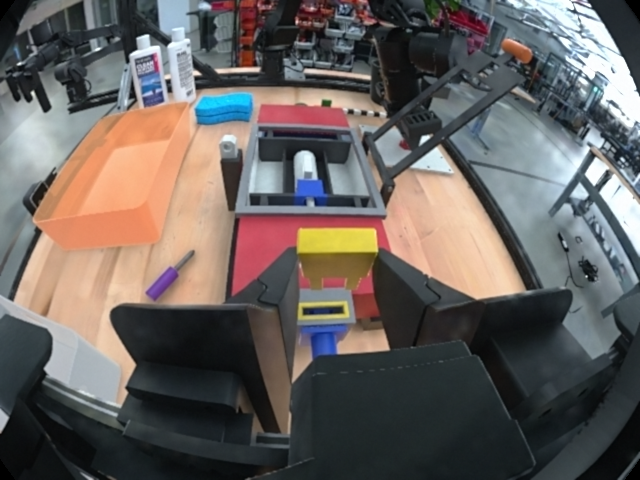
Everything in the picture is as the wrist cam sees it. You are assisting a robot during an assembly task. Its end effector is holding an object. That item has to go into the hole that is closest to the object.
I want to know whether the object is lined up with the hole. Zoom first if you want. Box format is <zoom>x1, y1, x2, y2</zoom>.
<zoom>220, 180, 410, 370</zoom>
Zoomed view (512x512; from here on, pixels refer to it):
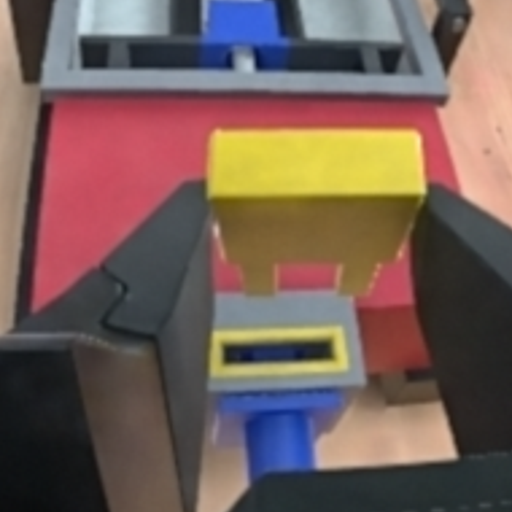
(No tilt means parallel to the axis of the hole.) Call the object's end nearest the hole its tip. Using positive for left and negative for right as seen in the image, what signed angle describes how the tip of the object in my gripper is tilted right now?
-5°
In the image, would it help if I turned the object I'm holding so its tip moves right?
No
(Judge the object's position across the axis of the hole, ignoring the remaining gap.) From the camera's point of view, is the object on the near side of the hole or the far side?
The far side.
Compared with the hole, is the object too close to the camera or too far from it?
Too far
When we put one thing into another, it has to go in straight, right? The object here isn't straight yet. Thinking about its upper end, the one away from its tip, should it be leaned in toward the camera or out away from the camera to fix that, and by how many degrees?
Out away from the camera, 12 degrees.
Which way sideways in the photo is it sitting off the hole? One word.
right
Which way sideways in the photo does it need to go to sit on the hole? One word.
left
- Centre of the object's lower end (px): (306,293)
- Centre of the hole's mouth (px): (278,351)
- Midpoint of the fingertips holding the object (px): (310,212)
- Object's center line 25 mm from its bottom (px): (309,253)
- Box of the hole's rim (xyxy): [220, 336, 336, 365]
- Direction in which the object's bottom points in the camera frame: [0.02, 0.47, 0.88]
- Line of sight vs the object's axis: 17°
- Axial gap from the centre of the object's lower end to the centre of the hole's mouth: 28 mm
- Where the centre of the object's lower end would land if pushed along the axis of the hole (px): (287,344)
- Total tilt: 13°
